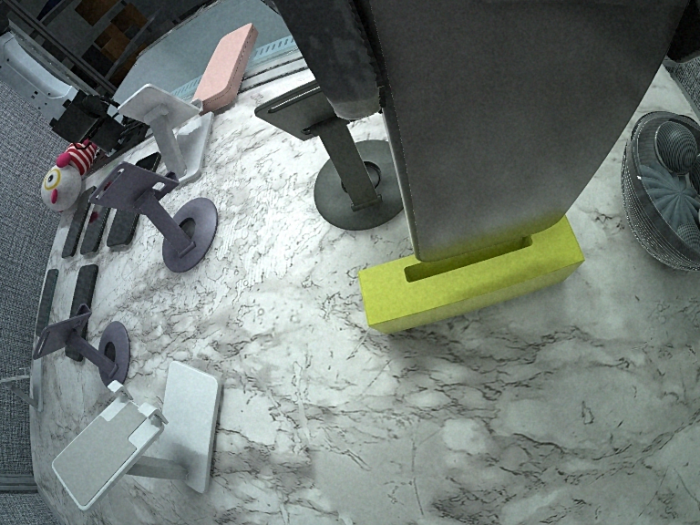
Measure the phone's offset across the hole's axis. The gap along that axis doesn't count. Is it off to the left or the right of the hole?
right
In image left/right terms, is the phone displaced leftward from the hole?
No
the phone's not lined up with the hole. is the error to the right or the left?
to the right
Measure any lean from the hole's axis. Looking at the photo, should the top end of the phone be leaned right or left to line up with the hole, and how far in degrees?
Left, 5.4°
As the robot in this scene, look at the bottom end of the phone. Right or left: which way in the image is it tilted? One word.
left
